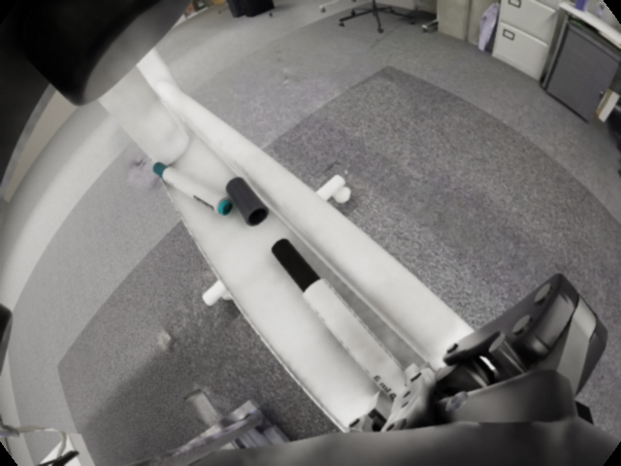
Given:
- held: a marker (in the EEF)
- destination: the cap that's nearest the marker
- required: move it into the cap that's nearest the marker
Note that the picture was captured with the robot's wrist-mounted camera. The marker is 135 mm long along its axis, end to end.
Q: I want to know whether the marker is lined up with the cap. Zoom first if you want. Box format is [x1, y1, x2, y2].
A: [230, 180, 340, 290]
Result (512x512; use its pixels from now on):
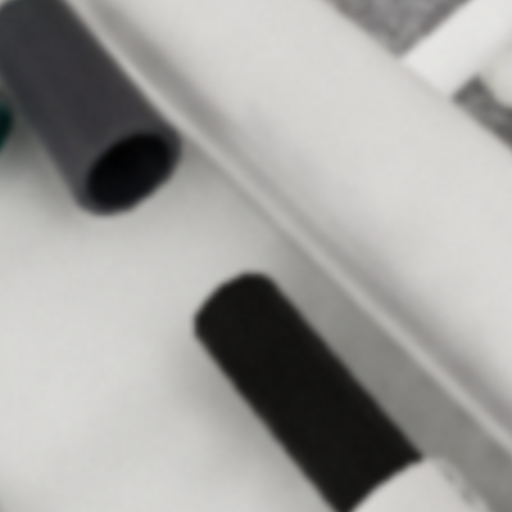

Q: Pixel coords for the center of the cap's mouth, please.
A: [127, 168]

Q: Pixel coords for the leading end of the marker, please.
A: [232, 306]

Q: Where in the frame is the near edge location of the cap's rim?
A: [110, 144]

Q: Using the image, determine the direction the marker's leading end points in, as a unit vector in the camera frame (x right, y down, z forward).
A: [-0.60, -0.65, 0.46]

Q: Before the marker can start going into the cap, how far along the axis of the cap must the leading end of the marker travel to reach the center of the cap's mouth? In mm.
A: 33 mm

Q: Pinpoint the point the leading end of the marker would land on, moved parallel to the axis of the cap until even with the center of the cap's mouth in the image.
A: [124, 163]

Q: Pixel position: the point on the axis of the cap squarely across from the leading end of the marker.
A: [234, 311]
